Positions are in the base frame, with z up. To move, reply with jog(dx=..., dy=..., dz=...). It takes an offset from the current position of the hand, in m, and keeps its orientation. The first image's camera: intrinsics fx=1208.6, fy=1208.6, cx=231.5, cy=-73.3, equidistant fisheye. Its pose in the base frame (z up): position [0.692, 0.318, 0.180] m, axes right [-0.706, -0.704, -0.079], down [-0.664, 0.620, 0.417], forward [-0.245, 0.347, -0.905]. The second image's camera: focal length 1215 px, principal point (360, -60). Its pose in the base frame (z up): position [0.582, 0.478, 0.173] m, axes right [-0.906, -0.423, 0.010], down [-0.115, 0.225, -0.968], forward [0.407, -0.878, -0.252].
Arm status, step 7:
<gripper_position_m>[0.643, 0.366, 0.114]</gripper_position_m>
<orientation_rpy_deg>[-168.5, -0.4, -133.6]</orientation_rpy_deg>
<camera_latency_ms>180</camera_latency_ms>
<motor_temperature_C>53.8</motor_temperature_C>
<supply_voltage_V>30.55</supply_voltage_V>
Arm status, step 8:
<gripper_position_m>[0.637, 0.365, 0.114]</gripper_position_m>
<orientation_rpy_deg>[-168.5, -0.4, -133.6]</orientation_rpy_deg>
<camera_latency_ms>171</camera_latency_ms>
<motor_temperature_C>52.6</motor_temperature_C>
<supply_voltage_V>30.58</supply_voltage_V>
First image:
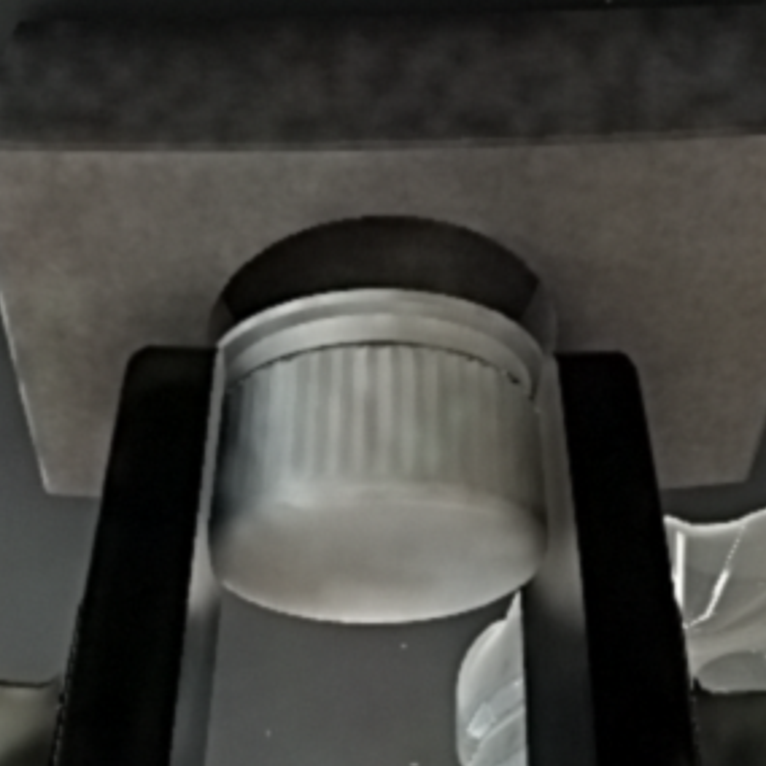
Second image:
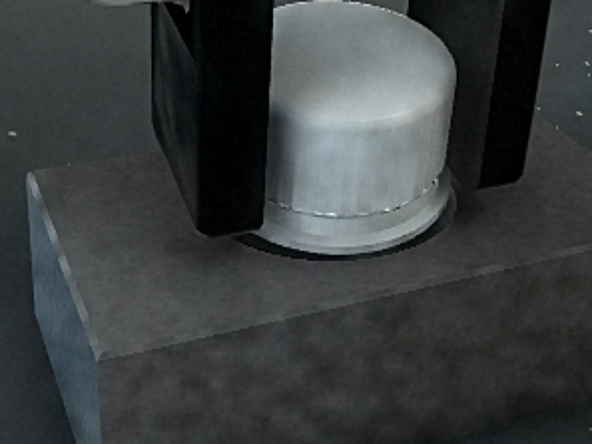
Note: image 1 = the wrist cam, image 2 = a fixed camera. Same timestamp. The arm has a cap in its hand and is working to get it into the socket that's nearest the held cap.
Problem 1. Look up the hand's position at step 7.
[0.643, 0.366, 0.114]
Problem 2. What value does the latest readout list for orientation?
[-168.5, -0.4, -133.6]
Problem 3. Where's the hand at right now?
[0.637, 0.365, 0.114]
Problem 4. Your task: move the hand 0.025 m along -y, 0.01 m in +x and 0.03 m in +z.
jog(dx=0.010, dy=-0.025, dz=0.030)
